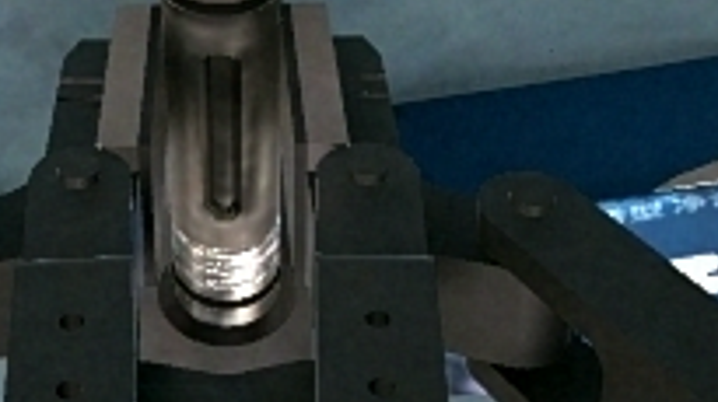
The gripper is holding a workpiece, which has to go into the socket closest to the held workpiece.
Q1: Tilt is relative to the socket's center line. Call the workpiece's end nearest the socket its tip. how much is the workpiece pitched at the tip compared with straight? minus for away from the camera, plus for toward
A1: -3°
